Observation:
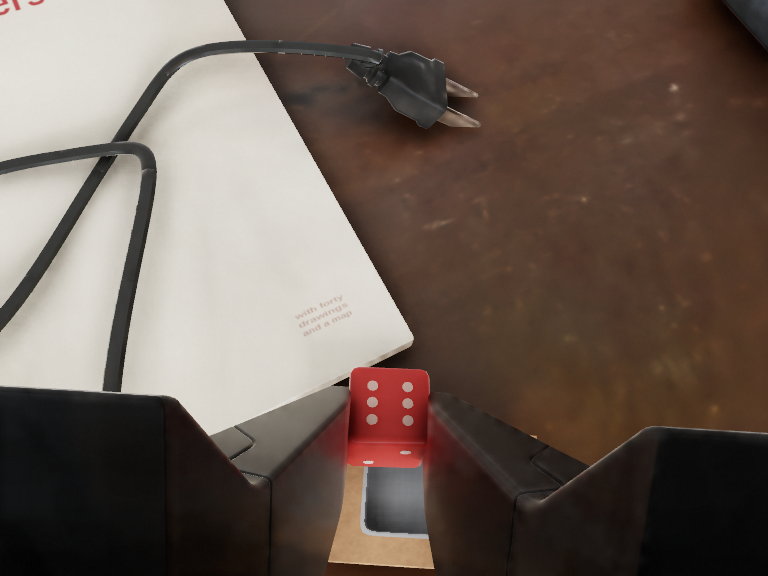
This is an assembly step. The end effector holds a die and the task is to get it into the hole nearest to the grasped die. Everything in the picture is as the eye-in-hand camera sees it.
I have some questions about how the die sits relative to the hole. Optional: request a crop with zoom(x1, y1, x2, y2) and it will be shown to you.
zoom(190, 276, 490, 576)
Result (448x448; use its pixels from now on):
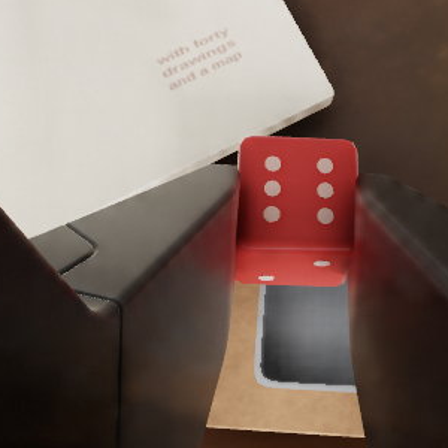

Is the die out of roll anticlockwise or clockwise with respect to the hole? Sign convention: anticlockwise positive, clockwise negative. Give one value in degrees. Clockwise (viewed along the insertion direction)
2

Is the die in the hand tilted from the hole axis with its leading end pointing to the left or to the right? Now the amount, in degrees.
left, 1 degree

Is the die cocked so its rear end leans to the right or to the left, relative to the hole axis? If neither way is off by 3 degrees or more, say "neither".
neither

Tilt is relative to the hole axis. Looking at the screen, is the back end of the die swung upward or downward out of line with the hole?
upward

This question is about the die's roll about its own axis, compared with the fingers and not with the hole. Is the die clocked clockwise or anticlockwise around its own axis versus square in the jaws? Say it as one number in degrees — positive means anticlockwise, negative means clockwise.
2

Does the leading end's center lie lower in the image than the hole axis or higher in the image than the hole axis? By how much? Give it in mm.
higher, 9.4 mm
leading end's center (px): [289, 232]
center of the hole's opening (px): [319, 323]
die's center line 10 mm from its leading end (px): [296, 202]
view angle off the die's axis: 20 degrees
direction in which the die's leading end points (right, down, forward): [-0.07, 0.55, 0.83]

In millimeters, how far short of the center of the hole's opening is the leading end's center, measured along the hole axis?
Can't tell exactly from nearly end-on: probably 13 to 27 mm. A side view would settle it.
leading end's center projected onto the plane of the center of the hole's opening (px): [279, 258]
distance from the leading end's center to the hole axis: 11.1 mm
